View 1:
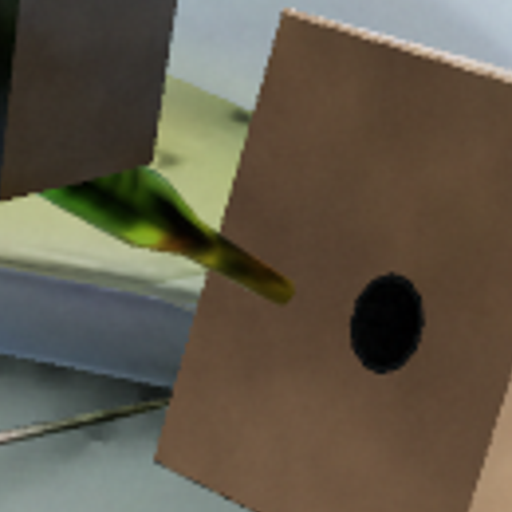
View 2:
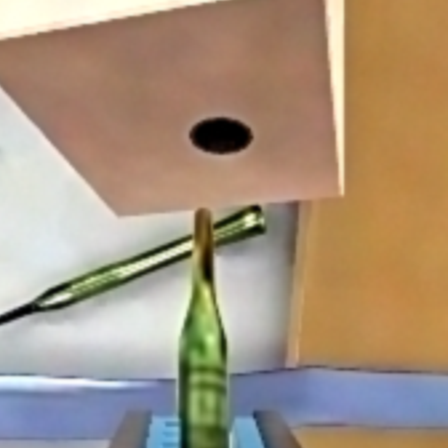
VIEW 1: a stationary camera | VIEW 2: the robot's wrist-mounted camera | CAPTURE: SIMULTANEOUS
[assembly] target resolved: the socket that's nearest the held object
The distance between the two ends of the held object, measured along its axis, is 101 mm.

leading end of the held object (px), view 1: (282, 292)
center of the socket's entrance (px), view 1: (386, 323)
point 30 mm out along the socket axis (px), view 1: (187, 288)
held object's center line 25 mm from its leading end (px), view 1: (142, 209)
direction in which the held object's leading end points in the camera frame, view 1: [0.59, 0.25, 0.77]
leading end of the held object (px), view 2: (203, 214)
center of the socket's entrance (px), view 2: (221, 136)
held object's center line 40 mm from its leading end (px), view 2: (202, 432)
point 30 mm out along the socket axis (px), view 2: (217, 305)
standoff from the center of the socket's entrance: 14.2 mm
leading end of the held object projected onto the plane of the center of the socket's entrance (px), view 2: (205, 135)
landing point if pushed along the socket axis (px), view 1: (373, 308)
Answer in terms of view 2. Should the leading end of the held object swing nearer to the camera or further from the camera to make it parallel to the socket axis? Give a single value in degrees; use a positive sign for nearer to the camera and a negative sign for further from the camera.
15
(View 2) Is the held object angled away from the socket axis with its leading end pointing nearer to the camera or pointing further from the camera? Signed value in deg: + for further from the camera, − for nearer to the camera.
15
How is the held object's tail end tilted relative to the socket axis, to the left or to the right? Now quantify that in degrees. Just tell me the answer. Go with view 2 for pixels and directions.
right, 1°
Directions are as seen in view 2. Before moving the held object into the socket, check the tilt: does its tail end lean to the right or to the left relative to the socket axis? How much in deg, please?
right, 1°
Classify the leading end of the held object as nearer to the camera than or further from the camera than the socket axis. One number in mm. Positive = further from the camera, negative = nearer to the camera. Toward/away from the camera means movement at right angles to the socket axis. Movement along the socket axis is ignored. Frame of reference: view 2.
-0.3
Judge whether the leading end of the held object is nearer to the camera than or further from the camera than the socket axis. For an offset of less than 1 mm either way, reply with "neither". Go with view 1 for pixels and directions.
further
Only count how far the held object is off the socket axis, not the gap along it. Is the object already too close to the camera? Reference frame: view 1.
No
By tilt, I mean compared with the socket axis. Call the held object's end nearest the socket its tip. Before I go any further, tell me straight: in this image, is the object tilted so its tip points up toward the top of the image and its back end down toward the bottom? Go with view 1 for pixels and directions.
No
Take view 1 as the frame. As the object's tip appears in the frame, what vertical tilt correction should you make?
Tip tilted up
